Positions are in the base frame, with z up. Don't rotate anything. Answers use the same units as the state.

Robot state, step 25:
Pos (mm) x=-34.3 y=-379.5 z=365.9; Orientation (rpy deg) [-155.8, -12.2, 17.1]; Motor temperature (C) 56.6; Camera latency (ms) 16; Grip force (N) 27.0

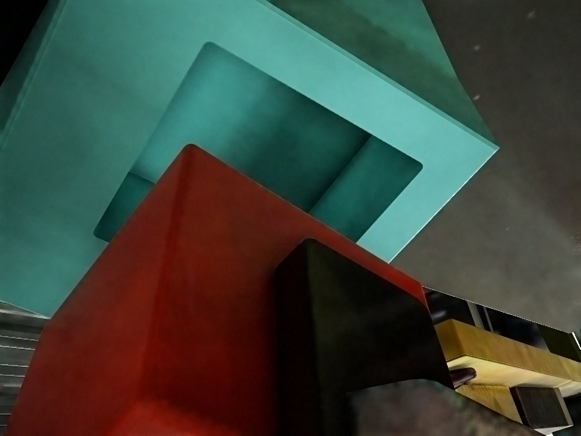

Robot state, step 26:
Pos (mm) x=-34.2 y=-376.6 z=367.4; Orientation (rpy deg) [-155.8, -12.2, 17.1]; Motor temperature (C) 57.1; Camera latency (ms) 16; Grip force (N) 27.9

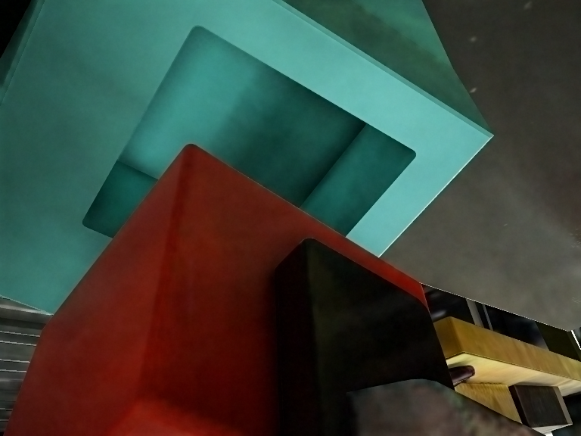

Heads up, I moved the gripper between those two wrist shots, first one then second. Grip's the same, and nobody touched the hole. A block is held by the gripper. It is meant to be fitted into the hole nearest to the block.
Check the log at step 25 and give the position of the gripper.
x=-34.3 y=-379.5 z=365.9
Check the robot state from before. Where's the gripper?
x=-34.2 y=-376.6 z=367.4
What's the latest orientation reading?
[-155.8, -12.2, 17.1]
